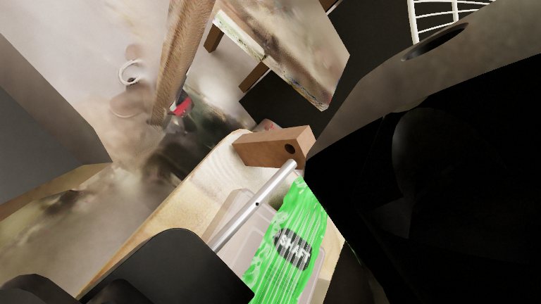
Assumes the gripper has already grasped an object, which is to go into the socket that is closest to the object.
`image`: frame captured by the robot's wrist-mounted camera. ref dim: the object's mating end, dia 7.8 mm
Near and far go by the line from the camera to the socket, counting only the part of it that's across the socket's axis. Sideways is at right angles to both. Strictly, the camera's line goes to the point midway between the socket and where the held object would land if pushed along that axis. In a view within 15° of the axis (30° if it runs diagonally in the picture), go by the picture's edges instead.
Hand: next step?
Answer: Swing the object's back end 2 deg right and 7 deg towards the camera, pivoting on its leading end. Move the object 8.1 mm left and 2.9 mm towards the camera. Then slide it straight in.
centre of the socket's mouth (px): (289, 149)
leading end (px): (293, 162)
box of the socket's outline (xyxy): [284, 143, 295, 154]
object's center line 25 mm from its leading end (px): (270, 186)
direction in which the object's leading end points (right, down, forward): [0.65, -0.62, 0.43]
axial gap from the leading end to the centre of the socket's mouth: 4.4 mm
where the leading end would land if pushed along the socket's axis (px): (296, 158)
